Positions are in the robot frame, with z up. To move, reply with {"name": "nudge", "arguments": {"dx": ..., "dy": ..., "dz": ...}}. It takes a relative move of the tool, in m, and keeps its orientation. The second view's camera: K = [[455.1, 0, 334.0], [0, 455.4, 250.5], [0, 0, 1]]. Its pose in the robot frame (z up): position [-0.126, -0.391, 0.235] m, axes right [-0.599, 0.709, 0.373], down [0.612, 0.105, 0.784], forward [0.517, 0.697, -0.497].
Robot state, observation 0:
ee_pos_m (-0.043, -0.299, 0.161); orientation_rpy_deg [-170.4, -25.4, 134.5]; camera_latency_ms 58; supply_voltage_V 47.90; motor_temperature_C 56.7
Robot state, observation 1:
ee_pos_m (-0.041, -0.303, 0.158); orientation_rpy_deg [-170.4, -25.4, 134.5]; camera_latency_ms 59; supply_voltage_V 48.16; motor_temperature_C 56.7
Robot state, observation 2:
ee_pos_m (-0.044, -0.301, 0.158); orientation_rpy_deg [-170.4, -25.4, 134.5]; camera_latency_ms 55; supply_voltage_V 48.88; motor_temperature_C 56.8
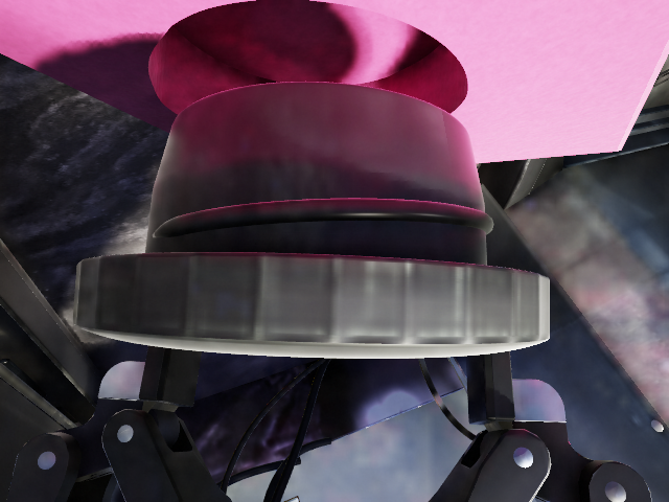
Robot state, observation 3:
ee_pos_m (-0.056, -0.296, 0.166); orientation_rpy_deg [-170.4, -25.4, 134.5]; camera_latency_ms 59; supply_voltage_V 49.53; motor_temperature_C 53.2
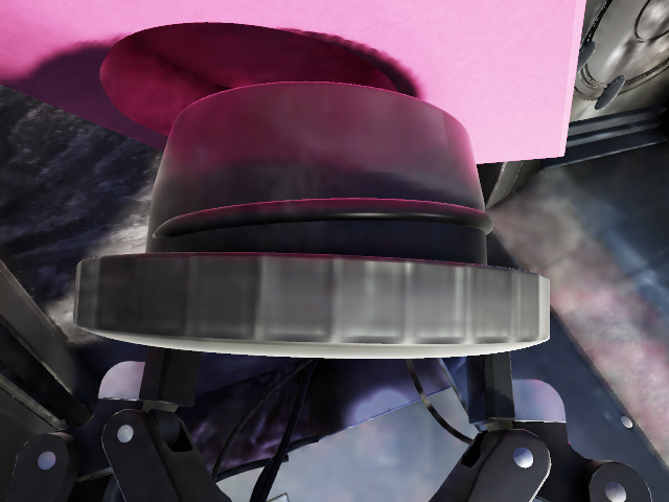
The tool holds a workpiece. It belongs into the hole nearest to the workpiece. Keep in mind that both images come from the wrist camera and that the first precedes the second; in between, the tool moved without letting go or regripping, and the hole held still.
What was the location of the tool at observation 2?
(-0.044, -0.301, 0.158)
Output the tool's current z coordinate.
0.166 m
